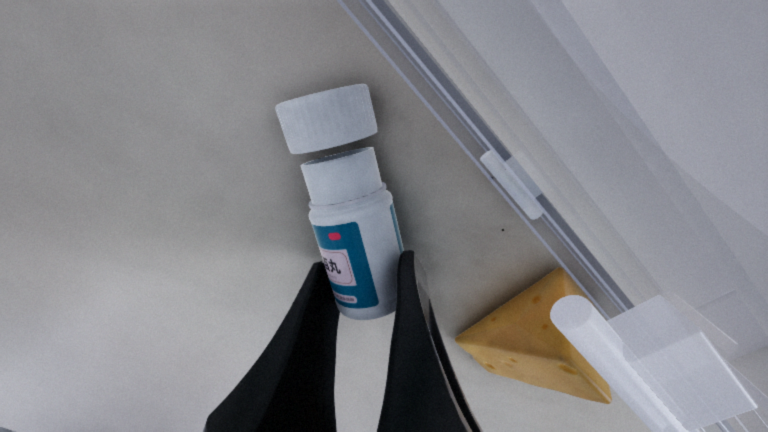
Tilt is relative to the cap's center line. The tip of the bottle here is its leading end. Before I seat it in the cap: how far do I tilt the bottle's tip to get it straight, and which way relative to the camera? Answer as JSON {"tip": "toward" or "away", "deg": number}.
{"tip": "toward", "deg": 4}
